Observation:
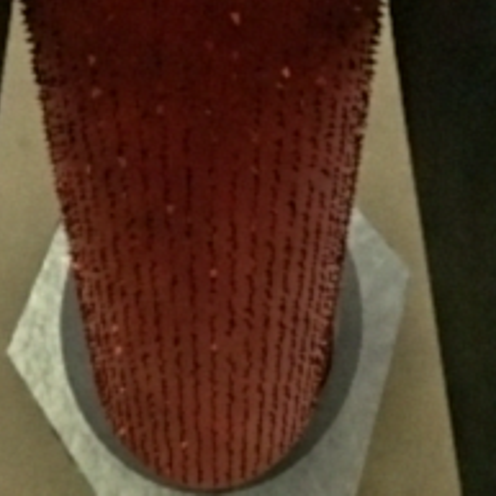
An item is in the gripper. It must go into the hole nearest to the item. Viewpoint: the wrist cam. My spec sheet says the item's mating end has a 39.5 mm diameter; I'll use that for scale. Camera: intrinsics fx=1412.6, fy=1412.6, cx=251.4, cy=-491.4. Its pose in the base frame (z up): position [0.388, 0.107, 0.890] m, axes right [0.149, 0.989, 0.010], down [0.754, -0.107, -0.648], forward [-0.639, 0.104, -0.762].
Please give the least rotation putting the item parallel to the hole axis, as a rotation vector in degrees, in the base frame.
[1, 6, 0]

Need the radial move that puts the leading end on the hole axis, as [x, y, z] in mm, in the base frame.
[-7.5, 1.3, 0.0]

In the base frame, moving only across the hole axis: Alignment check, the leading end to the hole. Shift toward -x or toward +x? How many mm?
-x, 7.5 mm

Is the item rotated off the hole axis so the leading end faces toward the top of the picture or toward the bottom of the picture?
Down

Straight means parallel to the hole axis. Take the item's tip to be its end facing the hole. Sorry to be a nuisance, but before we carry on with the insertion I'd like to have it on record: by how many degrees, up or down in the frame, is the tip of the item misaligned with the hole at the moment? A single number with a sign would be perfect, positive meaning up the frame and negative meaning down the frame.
-6°

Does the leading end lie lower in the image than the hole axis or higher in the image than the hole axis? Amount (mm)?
Lower, 7.6 mm

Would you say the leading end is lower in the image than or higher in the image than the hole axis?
Lower
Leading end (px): [209, 357]
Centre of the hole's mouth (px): [211, 311]
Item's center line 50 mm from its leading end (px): [208, 249]
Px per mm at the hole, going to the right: 5.7

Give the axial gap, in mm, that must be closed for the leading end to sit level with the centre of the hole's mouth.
Can't tell exactly from nearly end-on: probably 0 to 8 mm. A look from the side would help.
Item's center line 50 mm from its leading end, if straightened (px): [205, 291]
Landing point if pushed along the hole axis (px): [210, 361]
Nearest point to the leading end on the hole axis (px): [211, 307]
